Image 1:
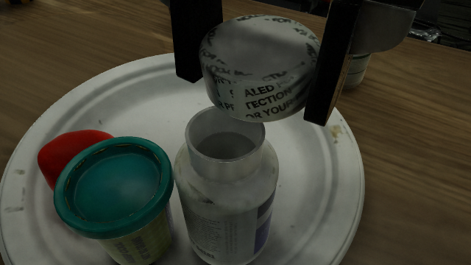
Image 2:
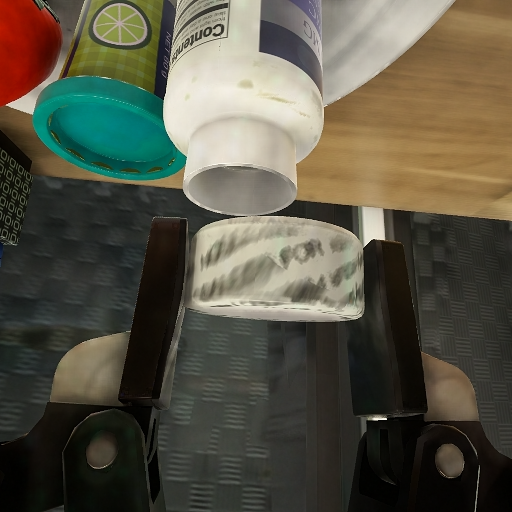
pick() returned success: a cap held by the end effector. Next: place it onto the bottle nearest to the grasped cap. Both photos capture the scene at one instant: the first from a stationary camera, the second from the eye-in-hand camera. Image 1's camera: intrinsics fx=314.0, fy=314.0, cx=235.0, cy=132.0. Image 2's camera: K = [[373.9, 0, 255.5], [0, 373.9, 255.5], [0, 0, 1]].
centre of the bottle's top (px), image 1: [225, 130]
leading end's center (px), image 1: [259, 85]
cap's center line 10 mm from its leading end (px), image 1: [260, 62]
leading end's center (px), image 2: [277, 241]
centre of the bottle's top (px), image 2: [240, 193]
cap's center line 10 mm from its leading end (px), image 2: [274, 283]
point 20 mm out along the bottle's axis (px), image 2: [236, 263]
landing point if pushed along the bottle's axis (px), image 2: [278, 176]
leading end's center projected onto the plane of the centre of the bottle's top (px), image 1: [257, 119]

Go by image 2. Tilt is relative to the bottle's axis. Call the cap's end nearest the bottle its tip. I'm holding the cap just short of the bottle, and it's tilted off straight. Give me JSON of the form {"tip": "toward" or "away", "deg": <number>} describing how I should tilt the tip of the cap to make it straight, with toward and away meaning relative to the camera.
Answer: {"tip": "away", "deg": 3}

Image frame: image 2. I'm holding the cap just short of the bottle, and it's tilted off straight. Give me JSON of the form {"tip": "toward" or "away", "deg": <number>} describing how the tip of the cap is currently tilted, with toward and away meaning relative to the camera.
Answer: {"tip": "toward", "deg": 3}

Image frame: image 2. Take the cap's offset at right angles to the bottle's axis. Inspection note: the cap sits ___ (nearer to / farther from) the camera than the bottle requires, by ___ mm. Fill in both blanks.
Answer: Nearer to, 10.3 mm

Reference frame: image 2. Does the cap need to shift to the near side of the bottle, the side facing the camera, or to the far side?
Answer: far

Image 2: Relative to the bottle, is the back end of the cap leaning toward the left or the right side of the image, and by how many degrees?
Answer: Toward the left side, 2 degrees

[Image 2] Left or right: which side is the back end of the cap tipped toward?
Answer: Left

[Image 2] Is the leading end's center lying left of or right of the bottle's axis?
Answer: right

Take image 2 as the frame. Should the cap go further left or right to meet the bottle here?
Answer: left

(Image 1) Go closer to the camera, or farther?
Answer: Closer.

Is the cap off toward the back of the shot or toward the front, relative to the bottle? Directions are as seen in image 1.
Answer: Toward the back

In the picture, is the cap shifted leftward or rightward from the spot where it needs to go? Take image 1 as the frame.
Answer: It's shifted rightward.

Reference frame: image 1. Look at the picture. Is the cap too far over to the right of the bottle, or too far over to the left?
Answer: right
